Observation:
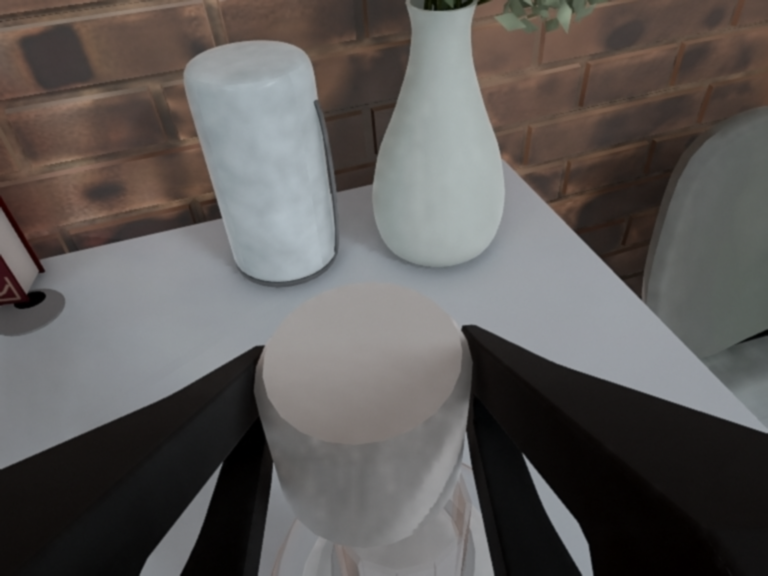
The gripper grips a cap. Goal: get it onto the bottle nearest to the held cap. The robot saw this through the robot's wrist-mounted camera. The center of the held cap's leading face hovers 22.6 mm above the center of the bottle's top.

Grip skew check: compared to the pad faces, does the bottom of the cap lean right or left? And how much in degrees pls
0 degrees
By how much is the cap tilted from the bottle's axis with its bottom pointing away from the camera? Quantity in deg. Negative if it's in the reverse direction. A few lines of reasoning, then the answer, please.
If it were straight, the cap would be seen about 32° from end-on
It's seen about 31° from end-on
Its top leans 32 - 31 = 1° towards the camera, so its bottom points away from the camera
Answer: 1
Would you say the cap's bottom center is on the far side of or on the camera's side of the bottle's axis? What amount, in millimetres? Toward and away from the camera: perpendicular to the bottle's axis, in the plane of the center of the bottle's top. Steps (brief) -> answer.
Bottom at (370, 450), bottle at (399, 501)
Gap along the axis ≈ 22.6 mm
Pushed straight on, it lands at (377, 505)
Its miss has a component of 1.7 px towards the camera
Scale that way ≈ 4.26 px/mm
Offset = 1.7 / 4.26 = 0.4 mm
Answer: camera's side, 0.4 mm
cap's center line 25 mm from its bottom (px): (363, 370)
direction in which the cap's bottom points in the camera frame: [0.03, 0.73, 0.69]
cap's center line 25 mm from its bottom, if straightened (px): (361, 368)
